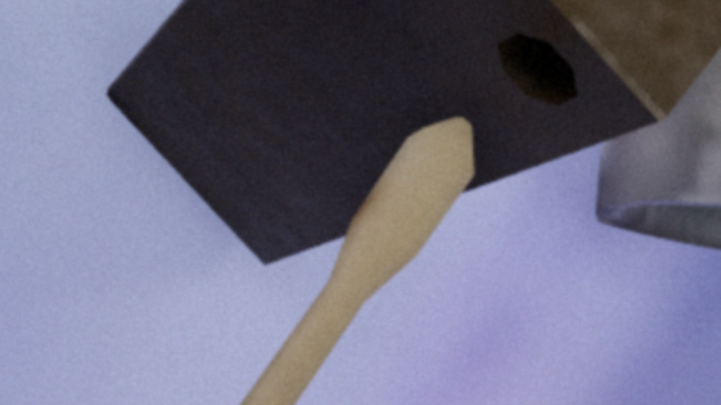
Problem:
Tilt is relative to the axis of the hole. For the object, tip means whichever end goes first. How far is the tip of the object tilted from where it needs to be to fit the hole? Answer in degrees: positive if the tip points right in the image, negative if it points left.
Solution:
-6°
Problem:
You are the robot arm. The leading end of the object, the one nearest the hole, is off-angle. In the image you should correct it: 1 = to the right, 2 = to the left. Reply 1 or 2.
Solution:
1
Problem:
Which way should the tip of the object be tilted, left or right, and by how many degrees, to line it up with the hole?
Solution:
Right, 6 degrees
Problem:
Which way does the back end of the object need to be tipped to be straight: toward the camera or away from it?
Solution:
The back end needs to be tipped away from the camera.
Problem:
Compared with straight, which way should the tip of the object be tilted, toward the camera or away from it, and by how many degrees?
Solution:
Toward the camera, 10°
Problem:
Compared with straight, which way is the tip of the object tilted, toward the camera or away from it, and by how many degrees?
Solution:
Away from the camera, 10°
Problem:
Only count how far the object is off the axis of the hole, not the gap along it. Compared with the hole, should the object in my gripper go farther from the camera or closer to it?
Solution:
It should go closer to the camera.
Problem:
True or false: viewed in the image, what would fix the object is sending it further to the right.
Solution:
True
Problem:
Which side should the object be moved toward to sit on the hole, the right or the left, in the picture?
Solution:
right
